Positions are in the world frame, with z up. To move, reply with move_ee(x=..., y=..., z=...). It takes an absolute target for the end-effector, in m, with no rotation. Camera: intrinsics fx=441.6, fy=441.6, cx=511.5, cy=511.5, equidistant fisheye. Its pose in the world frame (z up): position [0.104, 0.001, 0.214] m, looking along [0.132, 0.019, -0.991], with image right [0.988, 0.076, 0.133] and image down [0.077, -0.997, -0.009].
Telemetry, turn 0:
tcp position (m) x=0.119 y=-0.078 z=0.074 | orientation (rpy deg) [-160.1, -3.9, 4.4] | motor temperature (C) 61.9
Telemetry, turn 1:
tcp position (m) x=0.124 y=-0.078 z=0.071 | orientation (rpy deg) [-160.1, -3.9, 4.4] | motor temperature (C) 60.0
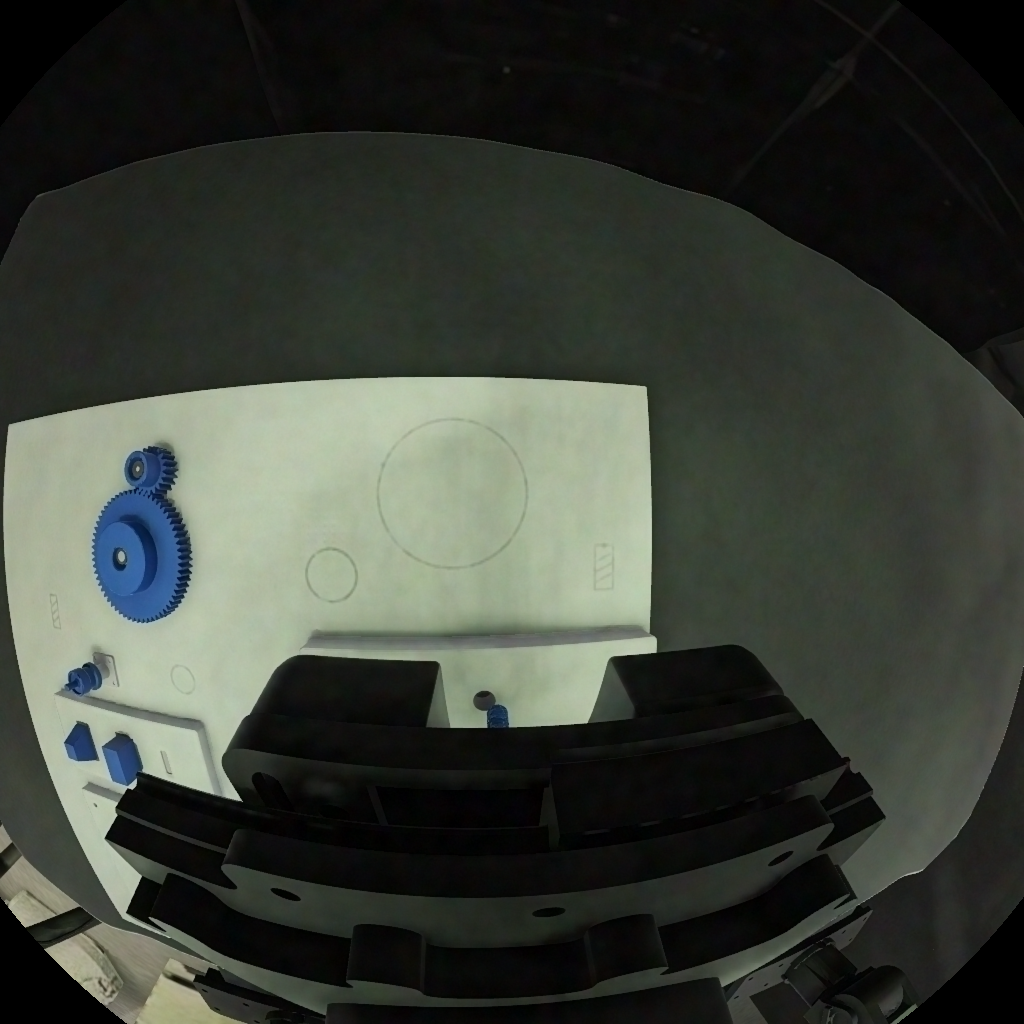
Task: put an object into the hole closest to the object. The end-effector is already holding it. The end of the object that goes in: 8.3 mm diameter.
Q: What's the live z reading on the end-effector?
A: 0.071
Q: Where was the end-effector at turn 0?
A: x=0.119 y=-0.078 z=0.074
